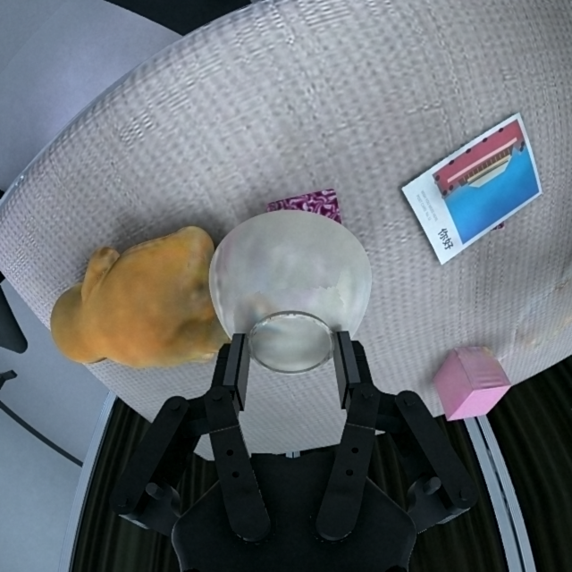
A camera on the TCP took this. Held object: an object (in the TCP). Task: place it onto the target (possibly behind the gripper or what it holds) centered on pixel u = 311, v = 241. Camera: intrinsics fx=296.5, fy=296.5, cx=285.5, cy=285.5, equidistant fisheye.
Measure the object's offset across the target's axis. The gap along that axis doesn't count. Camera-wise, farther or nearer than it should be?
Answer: Farther
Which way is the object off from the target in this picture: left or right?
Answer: left
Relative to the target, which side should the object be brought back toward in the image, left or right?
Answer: Right
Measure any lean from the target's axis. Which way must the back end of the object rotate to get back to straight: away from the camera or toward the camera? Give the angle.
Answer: Away from the camera, 1.5°
